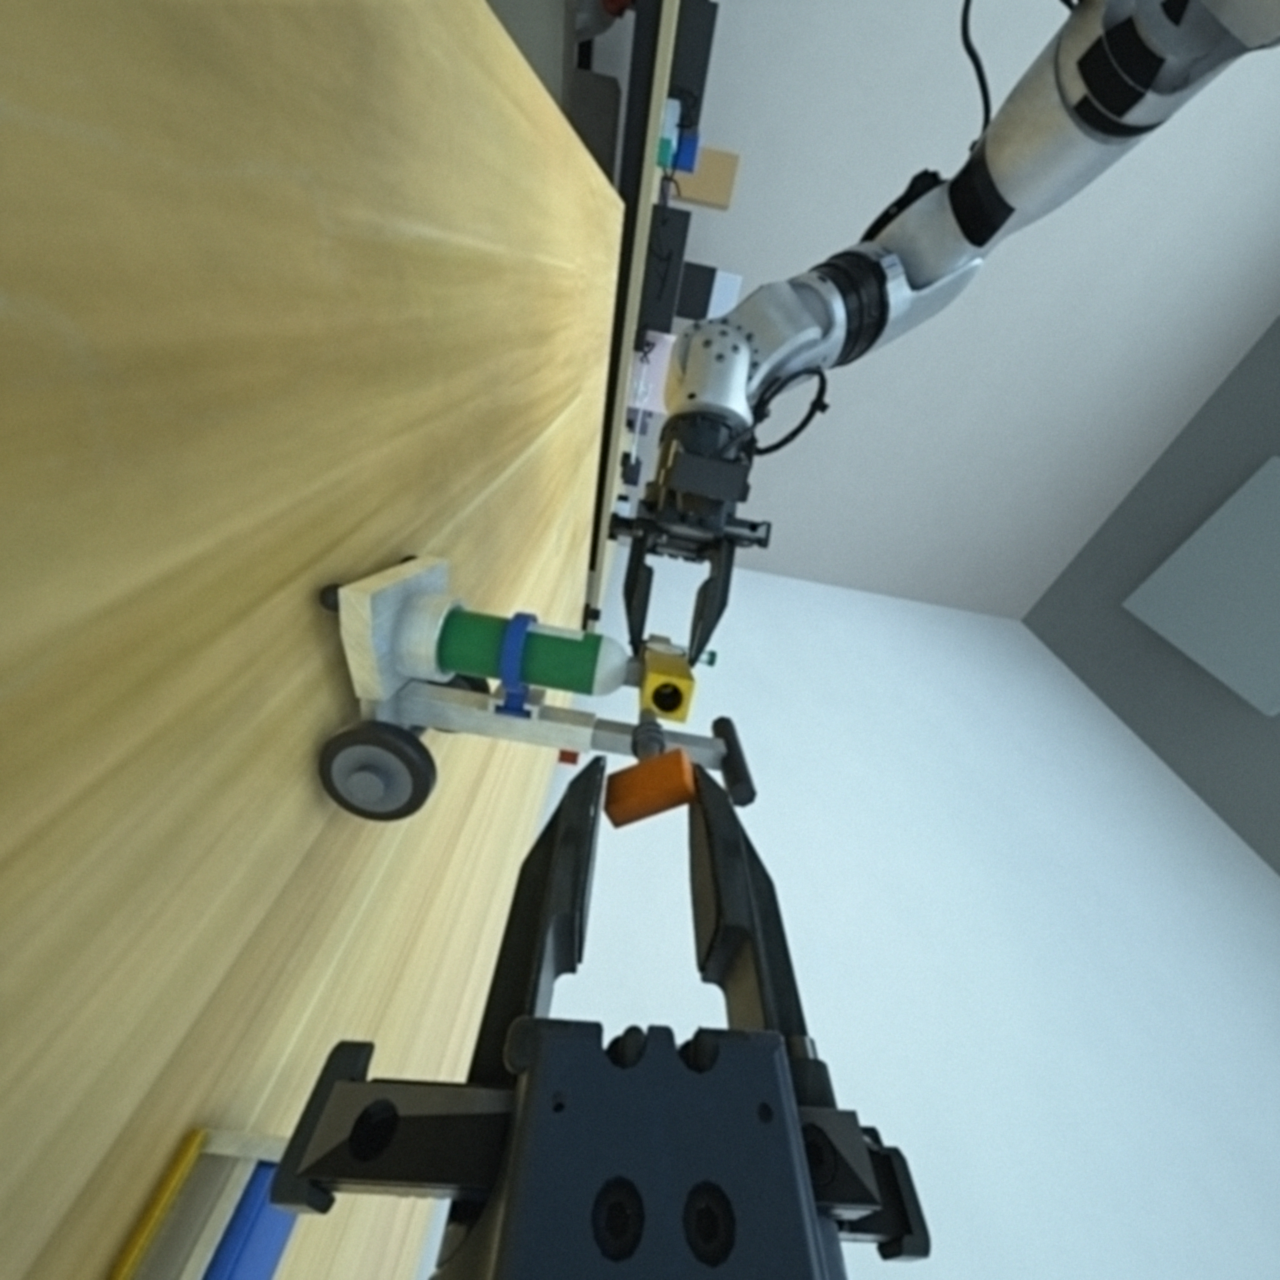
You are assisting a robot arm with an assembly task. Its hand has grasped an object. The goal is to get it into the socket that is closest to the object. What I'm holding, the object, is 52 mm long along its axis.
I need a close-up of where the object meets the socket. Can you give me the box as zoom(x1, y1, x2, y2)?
zoom(580, 650, 710, 780)
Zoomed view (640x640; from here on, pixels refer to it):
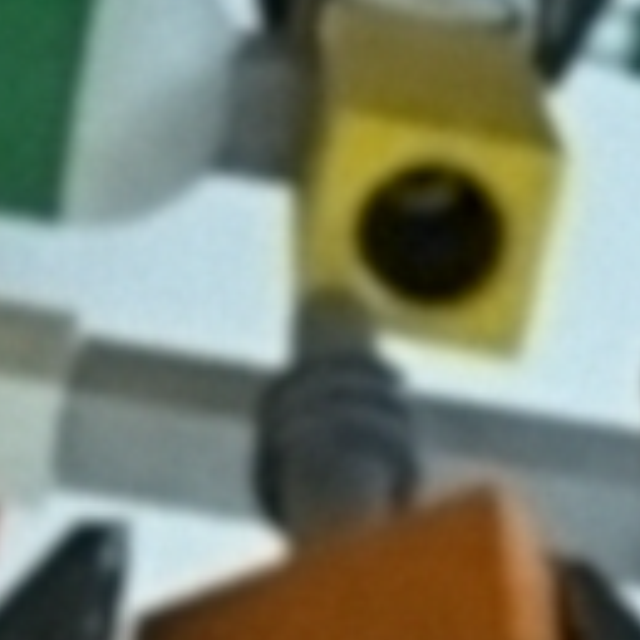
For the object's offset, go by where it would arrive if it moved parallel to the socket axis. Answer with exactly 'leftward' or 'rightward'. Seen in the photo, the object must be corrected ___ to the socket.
rightward
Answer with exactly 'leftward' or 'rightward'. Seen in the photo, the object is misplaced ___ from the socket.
leftward
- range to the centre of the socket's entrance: 19.1 cm
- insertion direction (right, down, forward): [0.01, -0.20, 0.98]
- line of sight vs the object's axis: 31°
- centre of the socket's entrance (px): (430, 238)
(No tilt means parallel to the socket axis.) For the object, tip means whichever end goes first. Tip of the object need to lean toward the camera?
No
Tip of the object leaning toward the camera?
Yes
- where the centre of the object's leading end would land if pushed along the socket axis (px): (331, 239)
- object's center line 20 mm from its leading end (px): (335, 443)
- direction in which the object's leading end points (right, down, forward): [0.01, -0.38, 0.93]
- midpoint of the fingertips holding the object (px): (330, 558)
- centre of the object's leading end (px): (332, 295)
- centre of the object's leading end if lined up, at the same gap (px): (439, 294)
